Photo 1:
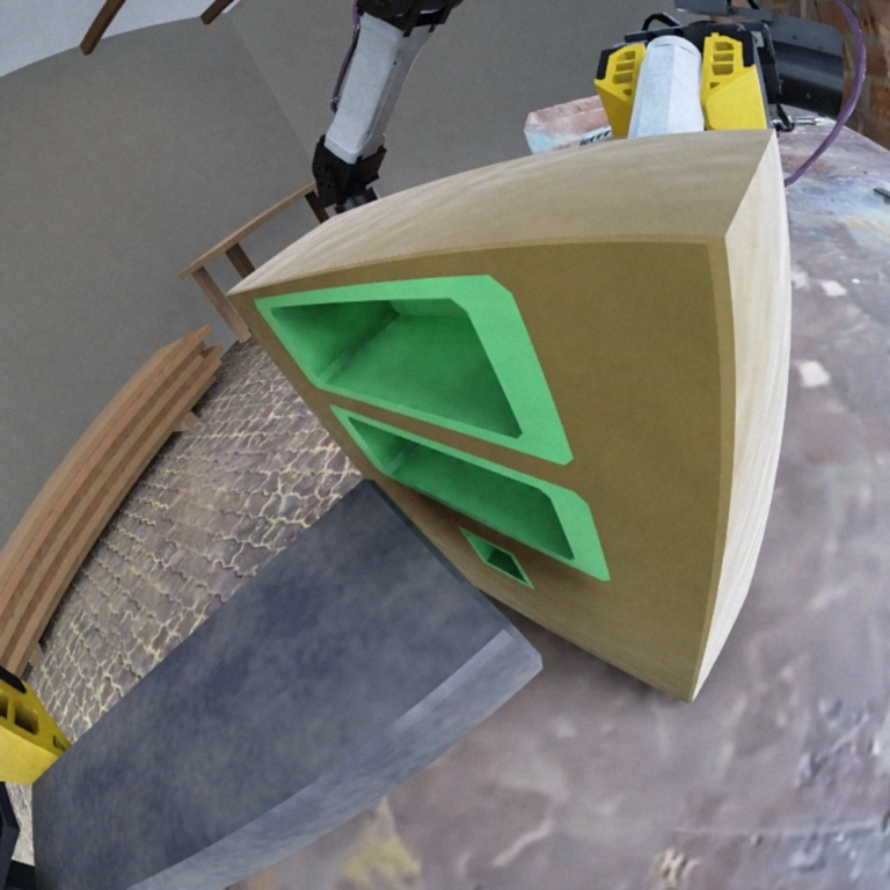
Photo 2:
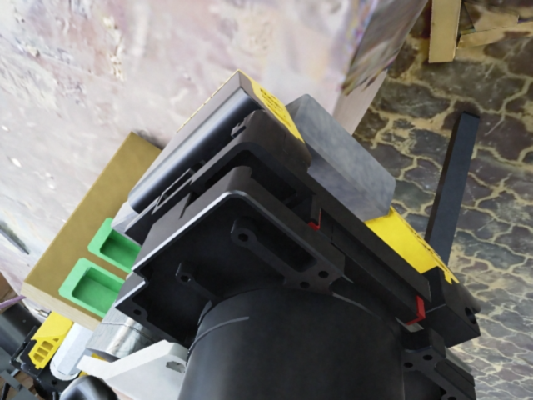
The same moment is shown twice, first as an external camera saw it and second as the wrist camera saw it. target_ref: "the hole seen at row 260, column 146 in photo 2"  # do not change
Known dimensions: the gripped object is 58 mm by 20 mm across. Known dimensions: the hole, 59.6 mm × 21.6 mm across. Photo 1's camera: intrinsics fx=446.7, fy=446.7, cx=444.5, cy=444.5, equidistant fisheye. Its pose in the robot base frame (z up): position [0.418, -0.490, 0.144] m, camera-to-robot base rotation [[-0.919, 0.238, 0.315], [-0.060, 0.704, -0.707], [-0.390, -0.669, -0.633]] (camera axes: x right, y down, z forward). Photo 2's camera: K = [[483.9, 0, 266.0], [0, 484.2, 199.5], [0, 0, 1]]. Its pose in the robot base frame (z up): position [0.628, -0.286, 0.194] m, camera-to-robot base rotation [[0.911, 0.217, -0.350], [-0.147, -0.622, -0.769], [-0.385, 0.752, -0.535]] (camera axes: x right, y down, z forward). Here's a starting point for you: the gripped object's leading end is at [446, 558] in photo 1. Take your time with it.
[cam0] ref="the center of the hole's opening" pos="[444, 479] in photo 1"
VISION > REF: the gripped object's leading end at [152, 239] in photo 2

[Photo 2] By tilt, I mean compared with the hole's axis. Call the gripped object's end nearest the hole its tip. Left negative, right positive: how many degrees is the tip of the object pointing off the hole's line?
-11°
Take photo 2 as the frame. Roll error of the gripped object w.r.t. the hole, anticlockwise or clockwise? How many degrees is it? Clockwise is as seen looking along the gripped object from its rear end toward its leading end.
1° anticlockwise
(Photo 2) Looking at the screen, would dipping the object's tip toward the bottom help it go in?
Yes
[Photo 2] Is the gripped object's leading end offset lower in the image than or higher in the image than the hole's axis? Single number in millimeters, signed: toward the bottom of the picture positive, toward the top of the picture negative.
-11.9
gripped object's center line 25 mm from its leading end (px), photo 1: [357, 635]
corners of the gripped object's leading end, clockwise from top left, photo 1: [366, 471], [516, 628], [550, 665], [407, 518]
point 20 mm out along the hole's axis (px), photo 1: [379, 553]
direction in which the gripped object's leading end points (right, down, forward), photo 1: [0.74, -0.65, 0.18]
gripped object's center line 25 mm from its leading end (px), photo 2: [170, 231]
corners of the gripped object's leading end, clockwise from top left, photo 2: [123, 202], [192, 250], [180, 274], [108, 226]
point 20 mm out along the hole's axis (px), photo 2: [154, 253]
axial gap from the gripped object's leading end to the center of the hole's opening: 11.4 mm
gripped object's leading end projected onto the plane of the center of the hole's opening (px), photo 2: [148, 243]
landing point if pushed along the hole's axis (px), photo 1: [479, 517]
